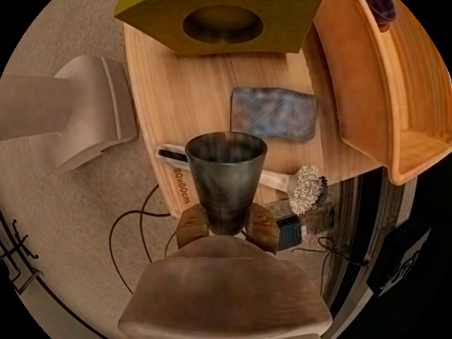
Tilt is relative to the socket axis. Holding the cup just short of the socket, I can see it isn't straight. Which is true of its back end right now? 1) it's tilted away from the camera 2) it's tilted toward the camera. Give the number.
1

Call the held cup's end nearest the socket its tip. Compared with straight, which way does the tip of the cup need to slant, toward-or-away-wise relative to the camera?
Away from the camera

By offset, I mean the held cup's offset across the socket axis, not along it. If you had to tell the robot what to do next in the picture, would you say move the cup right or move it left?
I'd say move it left.

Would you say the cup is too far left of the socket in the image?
No
